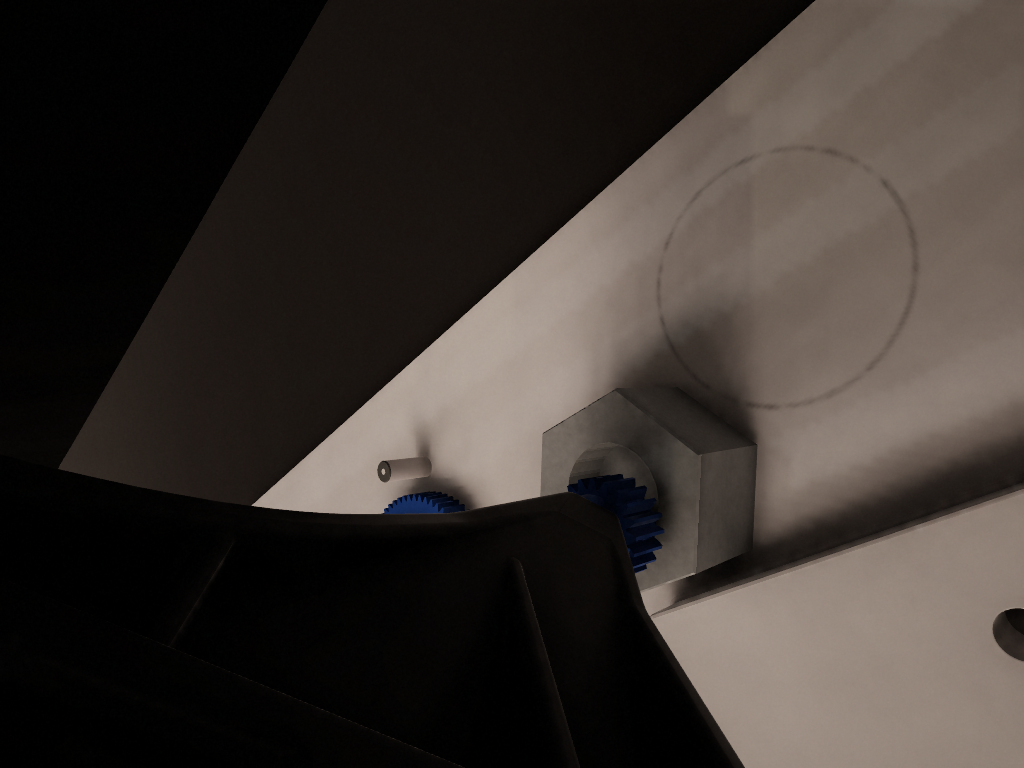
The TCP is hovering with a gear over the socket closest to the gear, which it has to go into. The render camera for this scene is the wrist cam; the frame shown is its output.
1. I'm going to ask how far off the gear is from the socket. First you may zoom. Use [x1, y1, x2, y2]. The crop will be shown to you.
[480, 410, 760, 690]
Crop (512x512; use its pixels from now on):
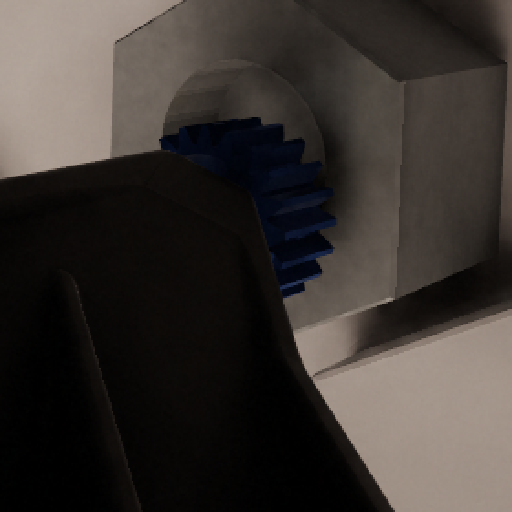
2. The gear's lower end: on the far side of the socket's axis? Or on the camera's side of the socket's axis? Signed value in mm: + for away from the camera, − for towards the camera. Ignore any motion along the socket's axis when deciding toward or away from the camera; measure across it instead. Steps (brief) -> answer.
Leading end at (257, 207), socket at (239, 159)
Gap along the axis ≈ 4.4 mm
Pushed straight in, it lands at (277, 202)
Its miss has a component of 25.7 px towards the camera
Scale that way ≈ 6.46 px/mm
Offset = 25.7 / 6.46 = 4.0 mm
Answer: -4.0
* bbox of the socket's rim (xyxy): [161, 59, 326, 259]
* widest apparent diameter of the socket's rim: 204 px
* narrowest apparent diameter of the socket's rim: 162 px
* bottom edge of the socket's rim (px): (266, 259)
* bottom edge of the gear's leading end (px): (281, 299)
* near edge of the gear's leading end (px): (332, 190)
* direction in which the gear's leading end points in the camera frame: [0.69, 0.01, 0.72]
